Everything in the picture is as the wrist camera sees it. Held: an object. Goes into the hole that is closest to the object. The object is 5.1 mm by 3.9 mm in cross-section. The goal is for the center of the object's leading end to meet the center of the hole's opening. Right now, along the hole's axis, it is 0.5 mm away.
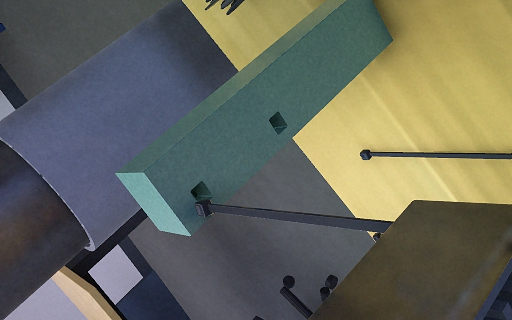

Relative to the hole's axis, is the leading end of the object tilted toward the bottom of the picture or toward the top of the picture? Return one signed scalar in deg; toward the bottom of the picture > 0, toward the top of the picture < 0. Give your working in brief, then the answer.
Leading end at (200, 207)
50 mm back along its center line: (292, 218)
If it were straight, that would be at (290, 216)
The difference has a component of 1.8 px toward the bottom of the picture
At about 3.86 px/mm, that's 1.8 / 3.86 = 0.5 mm
Its back end leans asin(0.5 / 50) = 1° that way, so its leading end points toward the top of the picture
Final answer: -1

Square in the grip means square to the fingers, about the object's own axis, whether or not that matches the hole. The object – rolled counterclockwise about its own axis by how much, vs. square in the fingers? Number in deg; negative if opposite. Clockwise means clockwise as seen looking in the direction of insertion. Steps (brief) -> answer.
Across its leading end, its midline runs from (197, 200) to (202, 214)
Square in the fingers, that would run from (196, 201) to (204, 213)
So it's rolled about 17° clockwise
Final answer: -17

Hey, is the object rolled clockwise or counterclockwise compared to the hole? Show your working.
Across its leading end, its midline runs from (197, 200) to (202, 214)
Matched to the hole, that would run from (196, 201) to (204, 213)
So it's rolled about 17° clockwise
Final answer: Clockwise

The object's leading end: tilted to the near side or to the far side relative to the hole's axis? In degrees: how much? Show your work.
Leading end at (200, 207)
50 mm back along its center line: (292, 218)
If it were straight, that would be at (290, 216)
The difference has a component of 2.3 px to the far side
At about 3.06 px/mm, that's 2.3 / 3.06 = 0.8 mm
Its back end leans asin(0.8 / 50) = 1° that way, so its leading end points to the near side
Final answer: Near side, 1 degree

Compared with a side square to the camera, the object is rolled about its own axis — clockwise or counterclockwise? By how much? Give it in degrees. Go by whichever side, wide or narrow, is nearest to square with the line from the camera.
Counterclockwise, 29 degrees

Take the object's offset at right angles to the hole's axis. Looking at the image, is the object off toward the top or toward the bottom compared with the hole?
It's off toward the bottom of the image.

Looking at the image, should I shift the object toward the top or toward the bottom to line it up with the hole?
Shift it toward the top of the image.
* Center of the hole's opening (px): (201, 193)
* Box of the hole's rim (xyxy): [189, 180, 213, 207]
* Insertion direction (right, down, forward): [-0.55, 0.03, 0.83]
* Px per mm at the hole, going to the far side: 2.6
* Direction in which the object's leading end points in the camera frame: [-0.56, 0.02, 0.83]
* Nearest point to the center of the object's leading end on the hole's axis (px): (202, 193)
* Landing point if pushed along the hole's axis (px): (199, 207)
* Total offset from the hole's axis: 4.7 mm
